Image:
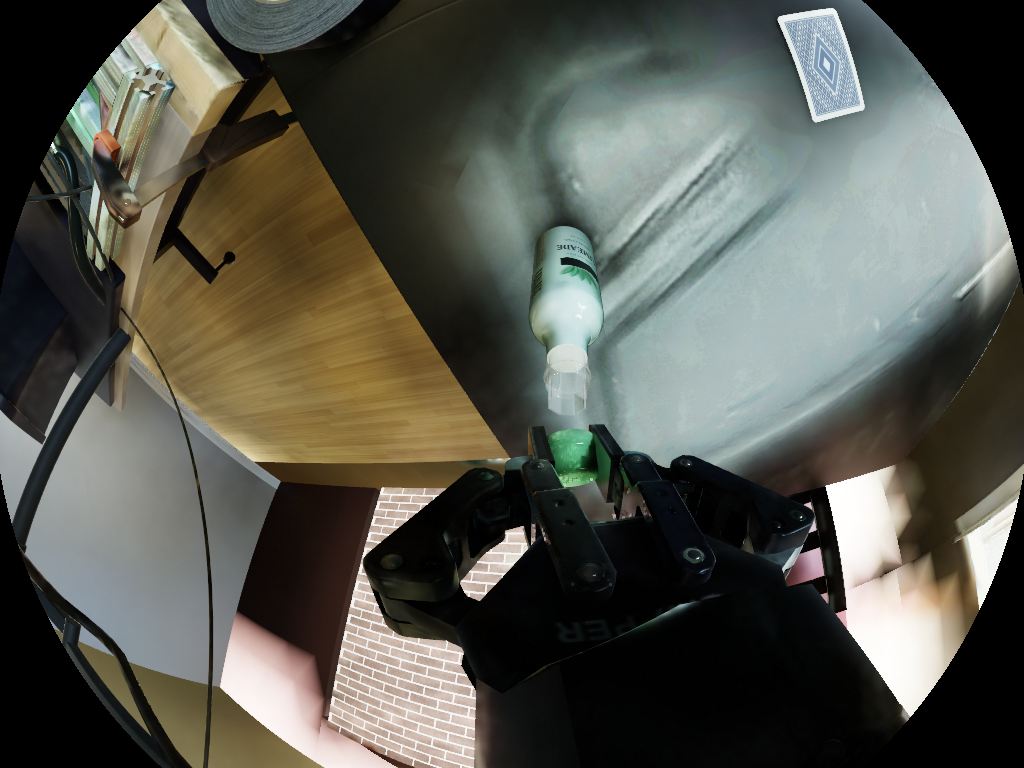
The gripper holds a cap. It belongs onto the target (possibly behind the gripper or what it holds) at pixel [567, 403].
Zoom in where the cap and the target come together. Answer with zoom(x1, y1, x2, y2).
zoom(490, 380, 630, 520)
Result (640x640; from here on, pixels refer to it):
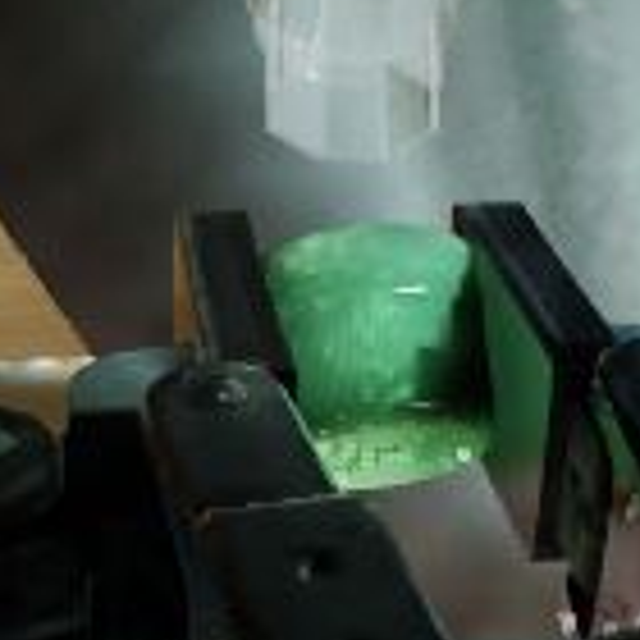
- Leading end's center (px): (354, 274)
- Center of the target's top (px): (353, 109)
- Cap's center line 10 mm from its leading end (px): (366, 366)
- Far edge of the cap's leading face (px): (351, 318)
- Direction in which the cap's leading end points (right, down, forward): [-0.06, -0.85, 0.53]
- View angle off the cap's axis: 68 degrees
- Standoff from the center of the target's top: 21.5 mm
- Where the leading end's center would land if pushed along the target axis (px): (354, 107)
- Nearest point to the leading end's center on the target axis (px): (353, 276)
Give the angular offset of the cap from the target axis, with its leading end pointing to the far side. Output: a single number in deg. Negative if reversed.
-9
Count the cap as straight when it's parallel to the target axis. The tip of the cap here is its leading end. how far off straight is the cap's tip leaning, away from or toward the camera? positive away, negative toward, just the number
-9°
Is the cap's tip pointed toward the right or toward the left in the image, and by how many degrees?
Toward the left, 8°
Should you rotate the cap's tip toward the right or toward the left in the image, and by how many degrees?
Toward the right, 8°
